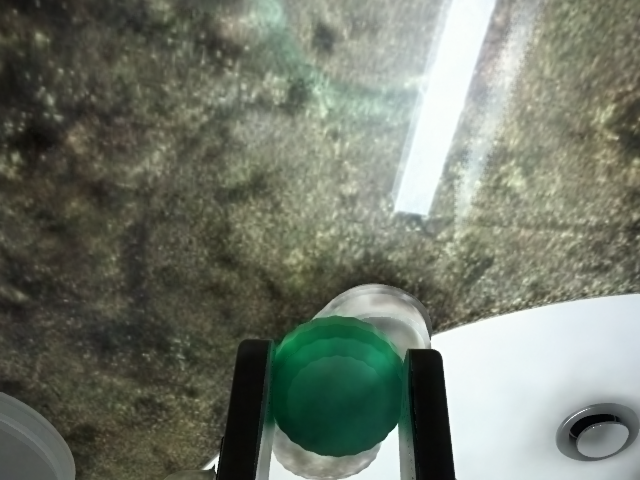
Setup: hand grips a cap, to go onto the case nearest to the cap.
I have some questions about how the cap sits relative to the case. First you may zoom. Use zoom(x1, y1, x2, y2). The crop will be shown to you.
zoom(190, 160, 510, 480)
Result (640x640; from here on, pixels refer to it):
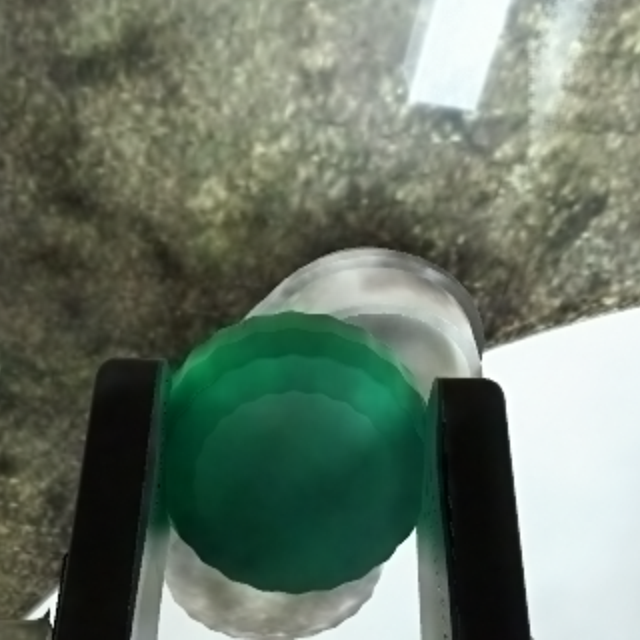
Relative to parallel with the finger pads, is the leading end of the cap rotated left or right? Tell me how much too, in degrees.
1° left
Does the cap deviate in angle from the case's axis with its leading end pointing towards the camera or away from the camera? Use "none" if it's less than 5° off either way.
Away
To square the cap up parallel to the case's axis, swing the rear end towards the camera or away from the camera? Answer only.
Away
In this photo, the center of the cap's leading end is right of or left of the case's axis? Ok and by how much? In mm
10 mm left
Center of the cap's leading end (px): (292, 438)
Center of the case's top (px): (373, 392)
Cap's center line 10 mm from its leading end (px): (294, 483)
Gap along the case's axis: 7 mm
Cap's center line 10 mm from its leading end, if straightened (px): (296, 504)
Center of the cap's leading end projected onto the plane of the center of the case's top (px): (290, 394)
